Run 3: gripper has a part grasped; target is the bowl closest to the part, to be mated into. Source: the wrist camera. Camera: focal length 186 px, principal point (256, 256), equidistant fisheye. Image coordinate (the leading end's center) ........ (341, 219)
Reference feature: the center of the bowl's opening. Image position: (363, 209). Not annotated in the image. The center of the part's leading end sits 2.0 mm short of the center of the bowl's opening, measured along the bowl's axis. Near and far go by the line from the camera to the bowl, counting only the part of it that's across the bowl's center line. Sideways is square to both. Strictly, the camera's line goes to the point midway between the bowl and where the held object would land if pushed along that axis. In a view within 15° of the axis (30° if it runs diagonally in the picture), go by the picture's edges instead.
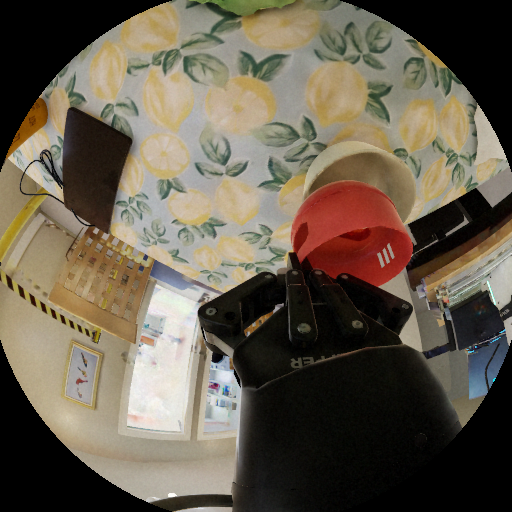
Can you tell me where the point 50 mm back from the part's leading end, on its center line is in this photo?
(352, 254)
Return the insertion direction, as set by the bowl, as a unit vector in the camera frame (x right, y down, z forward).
[0.06, -0.81, 0.59]
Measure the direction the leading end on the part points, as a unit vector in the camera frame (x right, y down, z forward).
[0.06, -0.81, 0.58]
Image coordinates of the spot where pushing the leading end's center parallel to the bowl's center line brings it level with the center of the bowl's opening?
(340, 218)
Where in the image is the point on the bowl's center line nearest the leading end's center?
(364, 210)
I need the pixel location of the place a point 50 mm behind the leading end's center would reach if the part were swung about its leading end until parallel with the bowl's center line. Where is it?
(352, 254)
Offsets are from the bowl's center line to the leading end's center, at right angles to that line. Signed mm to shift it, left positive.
-29 mm
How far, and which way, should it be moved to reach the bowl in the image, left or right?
29 mm right
